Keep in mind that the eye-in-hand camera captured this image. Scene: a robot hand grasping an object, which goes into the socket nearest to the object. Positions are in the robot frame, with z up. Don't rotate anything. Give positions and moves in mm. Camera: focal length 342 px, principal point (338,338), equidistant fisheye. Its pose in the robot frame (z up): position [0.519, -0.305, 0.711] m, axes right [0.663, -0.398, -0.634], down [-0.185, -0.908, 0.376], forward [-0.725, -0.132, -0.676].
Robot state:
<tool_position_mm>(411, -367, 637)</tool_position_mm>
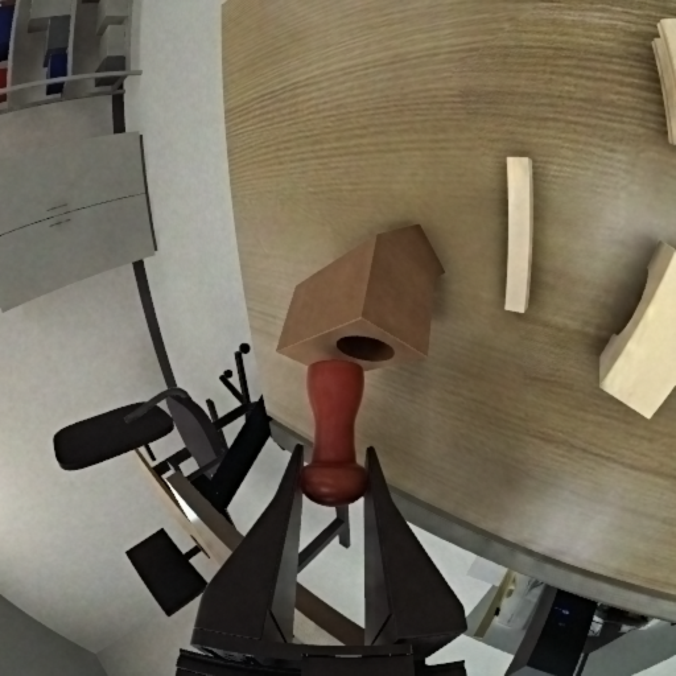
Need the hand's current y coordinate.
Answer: -367 mm

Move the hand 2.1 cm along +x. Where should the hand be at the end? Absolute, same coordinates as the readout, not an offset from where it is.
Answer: (432, -367, 637)
